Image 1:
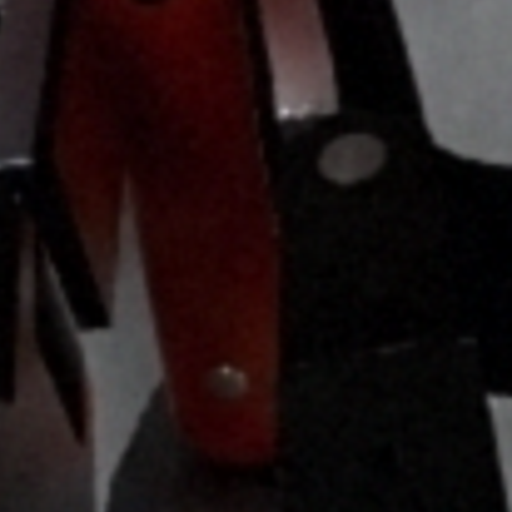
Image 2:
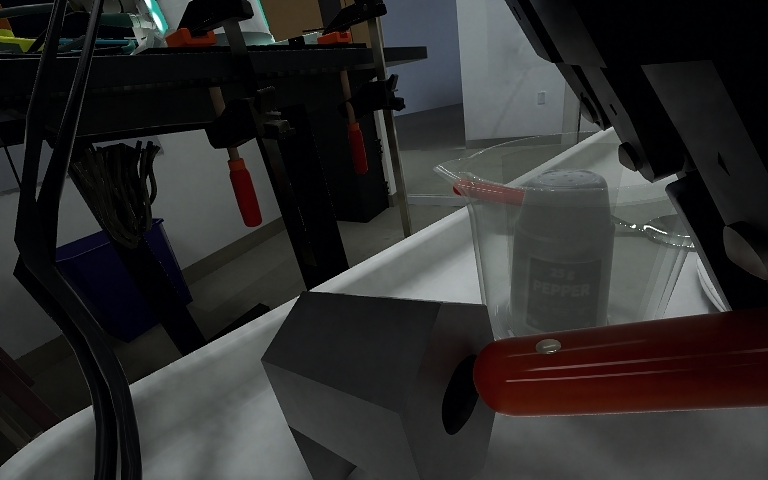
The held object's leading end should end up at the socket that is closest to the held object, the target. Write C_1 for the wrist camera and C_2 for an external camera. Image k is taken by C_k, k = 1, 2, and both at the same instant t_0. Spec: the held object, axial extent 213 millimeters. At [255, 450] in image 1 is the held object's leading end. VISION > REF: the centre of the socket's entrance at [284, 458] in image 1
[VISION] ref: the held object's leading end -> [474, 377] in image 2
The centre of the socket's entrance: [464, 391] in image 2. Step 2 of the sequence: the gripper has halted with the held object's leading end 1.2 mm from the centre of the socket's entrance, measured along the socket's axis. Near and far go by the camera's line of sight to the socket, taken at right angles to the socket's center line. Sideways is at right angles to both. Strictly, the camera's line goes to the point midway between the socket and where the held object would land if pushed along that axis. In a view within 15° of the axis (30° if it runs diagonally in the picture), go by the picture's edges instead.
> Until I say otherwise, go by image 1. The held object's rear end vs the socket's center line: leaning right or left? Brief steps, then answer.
Leading end at [255, 450]
50 mm back along its center line: [188, 101]
If it were straight, that would be at [335, 85]
The difference has a component of 137.7 px left
At about 9.66 px/mm, that's 137.7 / 9.66 = 14.3 mm
Its rear end leans asin(14.3 / 50) = 17° that way, so its leading end points right
Answer: left
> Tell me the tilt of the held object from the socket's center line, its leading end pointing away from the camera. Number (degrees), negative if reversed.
7
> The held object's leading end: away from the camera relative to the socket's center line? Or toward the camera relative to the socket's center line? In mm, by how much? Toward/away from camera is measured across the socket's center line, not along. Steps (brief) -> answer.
Image 1: leading end at [255, 450], socket at [284, 458]
Image 2: leading end at [474, 377], socket at [464, 391]
Let g be the gap along the axis, d the offset away from image 1's camera, and s the offset to the right in image 1
s ≈ -3.6 mm
In image 1 it looks 0.2 mm out along the axis: 0.77 g + 0.63 d + 0.01 s = 0.2
In image 2 it looks -3.5 mm across the axis (down is positive): 0.66 d + 0.75 s = -3.5
Solving: g = 1.3 mm, d = -1.2 mm
Answer: toward, 1.2 mm
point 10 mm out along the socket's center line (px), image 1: [300, 396]
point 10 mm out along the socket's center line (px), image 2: [510, 404]
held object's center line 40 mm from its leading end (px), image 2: [715, 358]
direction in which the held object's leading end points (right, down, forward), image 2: [-0.84, 0.27, 0.46]
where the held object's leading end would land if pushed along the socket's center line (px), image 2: [469, 375]
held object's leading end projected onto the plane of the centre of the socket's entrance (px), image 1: [254, 457]
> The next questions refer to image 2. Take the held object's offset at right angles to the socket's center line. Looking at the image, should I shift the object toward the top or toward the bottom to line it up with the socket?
Shift it toward the bottom of the image.
